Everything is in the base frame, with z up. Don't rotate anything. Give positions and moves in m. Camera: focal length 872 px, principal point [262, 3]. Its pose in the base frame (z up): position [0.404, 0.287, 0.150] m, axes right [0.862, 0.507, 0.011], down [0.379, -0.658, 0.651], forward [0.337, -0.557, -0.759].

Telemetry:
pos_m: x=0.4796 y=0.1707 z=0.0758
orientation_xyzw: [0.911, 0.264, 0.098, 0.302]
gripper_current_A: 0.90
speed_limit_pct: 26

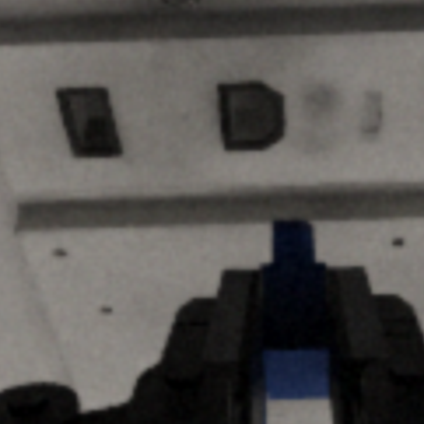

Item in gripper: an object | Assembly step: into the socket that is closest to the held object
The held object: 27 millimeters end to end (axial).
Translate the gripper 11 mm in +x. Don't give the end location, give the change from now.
x=0.0110 y=0.0000 z=0.0000

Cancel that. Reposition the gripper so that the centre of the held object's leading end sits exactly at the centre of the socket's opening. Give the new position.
x=0.4726 y=0.1661 z=0.0424
